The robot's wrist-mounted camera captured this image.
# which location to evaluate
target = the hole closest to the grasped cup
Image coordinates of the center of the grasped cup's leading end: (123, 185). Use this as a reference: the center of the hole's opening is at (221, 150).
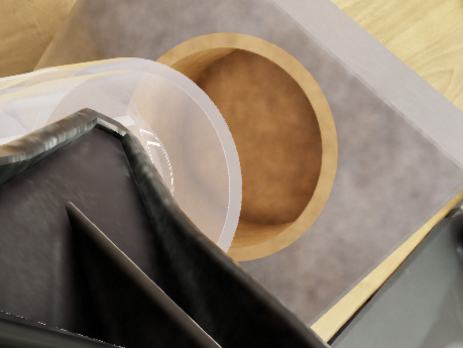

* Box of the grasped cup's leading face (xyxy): [25, 58, 242, 308]
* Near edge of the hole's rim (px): (317, 118)
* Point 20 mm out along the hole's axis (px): (193, 159)
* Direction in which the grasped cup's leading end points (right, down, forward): [0.58, -0.13, 0.80]
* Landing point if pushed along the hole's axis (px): (229, 150)

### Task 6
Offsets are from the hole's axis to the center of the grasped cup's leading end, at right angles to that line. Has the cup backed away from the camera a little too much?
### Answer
No

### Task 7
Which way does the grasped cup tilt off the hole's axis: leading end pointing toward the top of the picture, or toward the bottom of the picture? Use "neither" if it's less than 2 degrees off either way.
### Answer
Down

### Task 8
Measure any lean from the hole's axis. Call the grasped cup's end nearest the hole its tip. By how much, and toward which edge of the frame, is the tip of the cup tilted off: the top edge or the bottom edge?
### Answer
4.4° toward the bottom edge

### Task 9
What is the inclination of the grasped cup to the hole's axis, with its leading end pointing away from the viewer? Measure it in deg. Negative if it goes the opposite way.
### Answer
1.3

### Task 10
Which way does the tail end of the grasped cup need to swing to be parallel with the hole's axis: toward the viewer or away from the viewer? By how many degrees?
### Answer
1.3 degrees away
